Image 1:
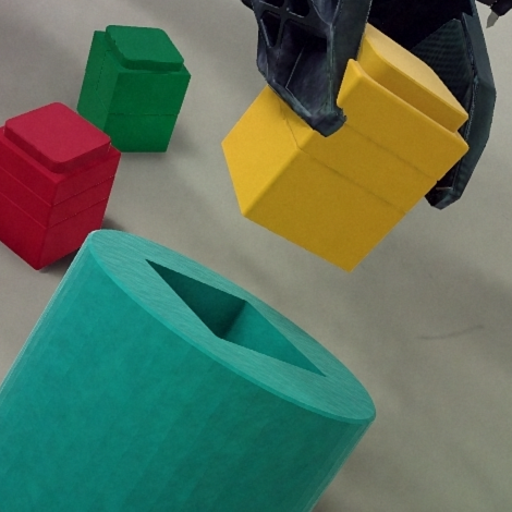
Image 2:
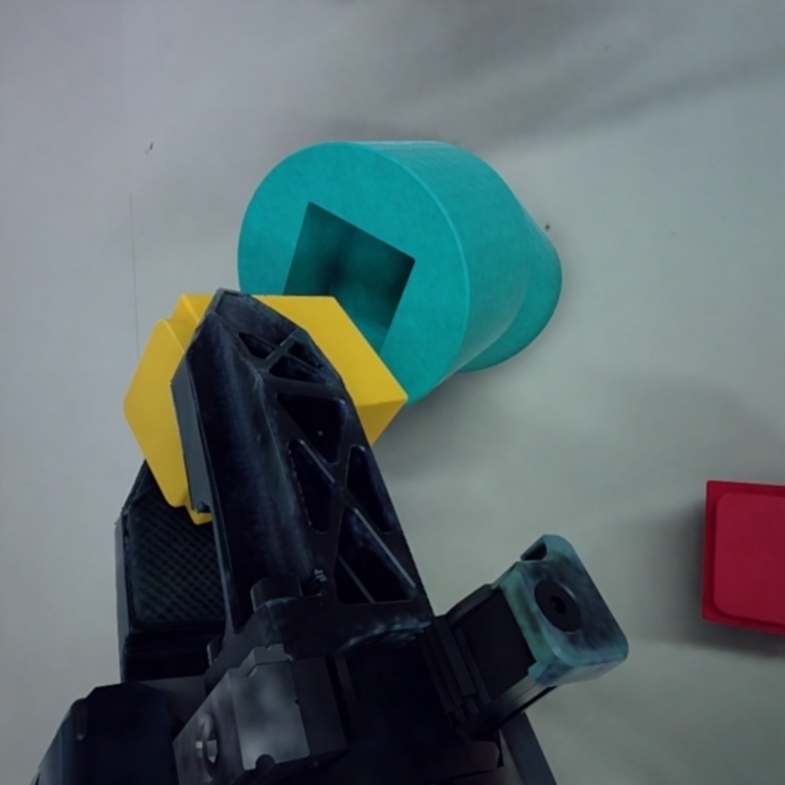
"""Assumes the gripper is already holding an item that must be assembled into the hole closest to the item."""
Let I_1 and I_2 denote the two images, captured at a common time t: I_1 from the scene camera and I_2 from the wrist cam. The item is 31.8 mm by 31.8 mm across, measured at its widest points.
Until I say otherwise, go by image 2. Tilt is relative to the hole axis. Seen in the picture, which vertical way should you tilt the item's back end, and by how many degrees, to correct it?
Down, 16°
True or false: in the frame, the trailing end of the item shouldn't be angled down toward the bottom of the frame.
False
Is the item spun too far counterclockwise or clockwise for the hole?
Clockwise
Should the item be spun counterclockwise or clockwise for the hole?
Counterclockwise
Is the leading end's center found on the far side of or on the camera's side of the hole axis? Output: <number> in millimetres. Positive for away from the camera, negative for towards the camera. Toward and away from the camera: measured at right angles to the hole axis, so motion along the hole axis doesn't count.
-2.6
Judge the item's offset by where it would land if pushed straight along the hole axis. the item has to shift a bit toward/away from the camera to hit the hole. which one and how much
away, 2.6 mm
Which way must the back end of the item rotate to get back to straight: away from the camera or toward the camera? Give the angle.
Toward the camera, 8°
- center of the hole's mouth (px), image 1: [234, 316]
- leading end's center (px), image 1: [283, 205]
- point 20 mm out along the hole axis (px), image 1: [283, 238]
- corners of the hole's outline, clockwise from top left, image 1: [143, 257], [247, 301], [327, 377], [216, 336]
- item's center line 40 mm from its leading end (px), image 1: [399, 72]
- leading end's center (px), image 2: [336, 392]
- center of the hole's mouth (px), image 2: [341, 287]
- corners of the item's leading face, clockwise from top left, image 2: [332, 295], [409, 397], [339, 486], [276, 388]
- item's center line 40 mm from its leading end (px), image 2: [179, 412]
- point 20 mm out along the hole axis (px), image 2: [296, 303]
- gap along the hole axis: 24.3 mm
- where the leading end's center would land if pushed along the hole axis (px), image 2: [386, 362]
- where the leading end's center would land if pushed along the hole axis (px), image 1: [230, 291]
